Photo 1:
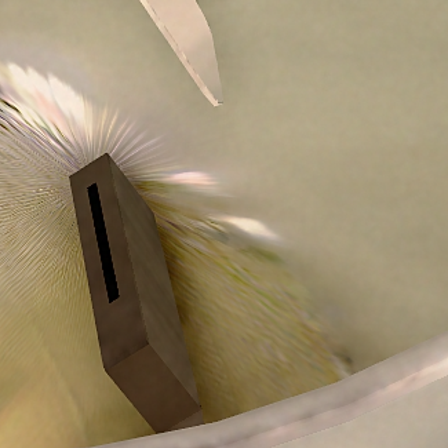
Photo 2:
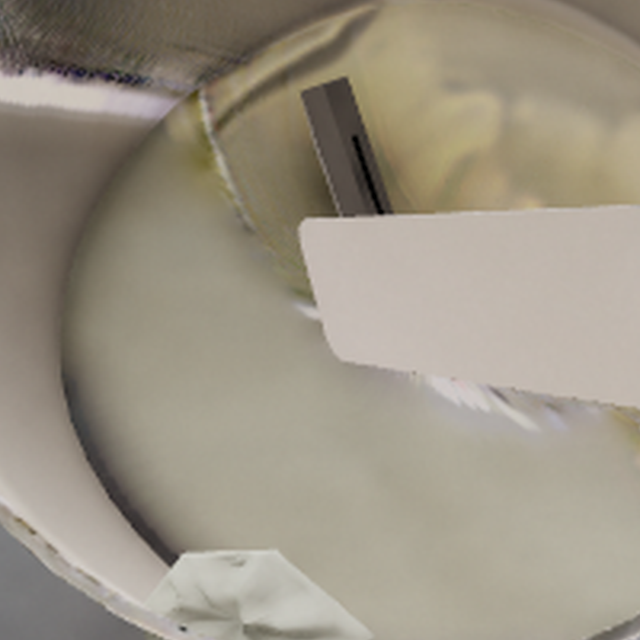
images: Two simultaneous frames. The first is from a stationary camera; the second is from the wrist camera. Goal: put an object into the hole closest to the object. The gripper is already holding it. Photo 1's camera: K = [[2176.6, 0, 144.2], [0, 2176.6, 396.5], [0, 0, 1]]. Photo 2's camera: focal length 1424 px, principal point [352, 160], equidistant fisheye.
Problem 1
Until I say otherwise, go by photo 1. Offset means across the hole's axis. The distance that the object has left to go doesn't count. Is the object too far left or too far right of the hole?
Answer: right
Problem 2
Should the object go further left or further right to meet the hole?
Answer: left
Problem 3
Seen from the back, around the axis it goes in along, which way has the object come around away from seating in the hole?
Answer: Clockwise
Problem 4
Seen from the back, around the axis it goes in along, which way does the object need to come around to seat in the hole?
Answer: Counterclockwise
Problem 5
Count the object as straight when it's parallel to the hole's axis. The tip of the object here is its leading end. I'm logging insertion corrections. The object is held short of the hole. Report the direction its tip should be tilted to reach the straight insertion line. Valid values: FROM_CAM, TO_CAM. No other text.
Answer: FROM_CAM
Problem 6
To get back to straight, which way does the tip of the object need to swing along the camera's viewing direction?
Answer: Away from the camera
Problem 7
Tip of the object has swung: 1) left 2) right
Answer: 1
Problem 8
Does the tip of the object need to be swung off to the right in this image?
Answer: Yes.
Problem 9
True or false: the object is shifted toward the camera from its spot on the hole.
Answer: False
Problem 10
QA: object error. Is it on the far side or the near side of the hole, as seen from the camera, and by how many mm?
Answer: Far side, 9.1 mm
